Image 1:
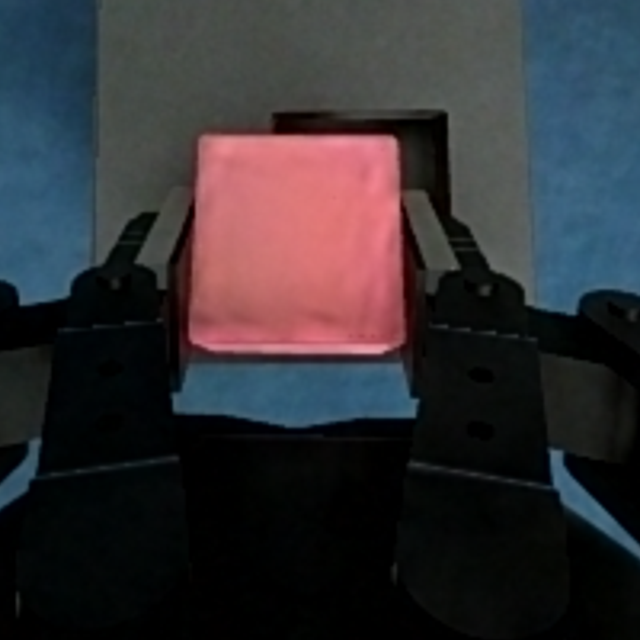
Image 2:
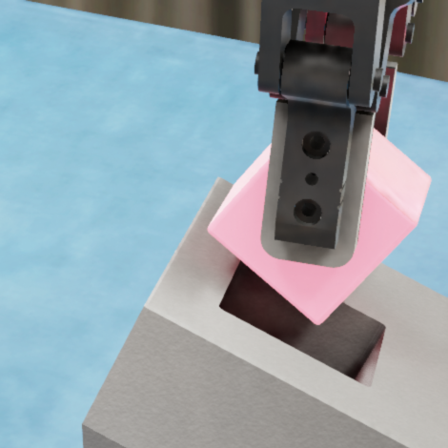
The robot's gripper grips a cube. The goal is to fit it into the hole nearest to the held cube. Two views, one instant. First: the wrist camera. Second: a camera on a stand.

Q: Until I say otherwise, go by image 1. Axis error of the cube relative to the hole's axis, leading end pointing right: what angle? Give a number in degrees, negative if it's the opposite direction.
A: -1
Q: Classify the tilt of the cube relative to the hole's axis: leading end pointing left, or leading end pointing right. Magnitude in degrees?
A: 1° left
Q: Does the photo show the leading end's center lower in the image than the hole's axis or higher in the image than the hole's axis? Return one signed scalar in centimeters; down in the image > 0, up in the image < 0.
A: 1.36
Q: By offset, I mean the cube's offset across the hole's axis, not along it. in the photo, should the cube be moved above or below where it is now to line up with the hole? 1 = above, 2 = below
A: 1
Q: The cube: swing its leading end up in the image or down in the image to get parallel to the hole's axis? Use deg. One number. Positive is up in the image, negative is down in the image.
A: 13
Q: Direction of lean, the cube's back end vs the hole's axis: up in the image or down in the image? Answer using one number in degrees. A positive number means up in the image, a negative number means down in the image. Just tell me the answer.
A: 13
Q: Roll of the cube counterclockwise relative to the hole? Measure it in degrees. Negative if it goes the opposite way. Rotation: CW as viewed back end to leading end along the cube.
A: -1
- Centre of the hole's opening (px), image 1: (360, 200)
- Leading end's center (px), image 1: (297, 264)
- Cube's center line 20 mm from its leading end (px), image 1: (297, 249)
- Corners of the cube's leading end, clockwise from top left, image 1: (217, 181), (378, 183), (383, 354), (209, 351)
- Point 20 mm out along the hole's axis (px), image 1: (367, 201)
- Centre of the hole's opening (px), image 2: (305, 316)
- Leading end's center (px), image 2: (273, 254)
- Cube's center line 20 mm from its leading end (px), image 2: (326, 198)
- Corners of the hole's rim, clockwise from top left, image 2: (245, 250), (386, 325), (370, 388), (218, 307)
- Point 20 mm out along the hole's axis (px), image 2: (344, 248)
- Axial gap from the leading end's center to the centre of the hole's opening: 0.48 cm
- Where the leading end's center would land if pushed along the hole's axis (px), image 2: (264, 270)
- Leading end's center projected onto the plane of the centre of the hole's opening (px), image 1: (297, 262)
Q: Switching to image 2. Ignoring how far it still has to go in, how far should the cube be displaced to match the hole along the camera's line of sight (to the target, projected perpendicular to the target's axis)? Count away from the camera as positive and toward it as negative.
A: -13.5 mm
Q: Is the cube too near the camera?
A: No
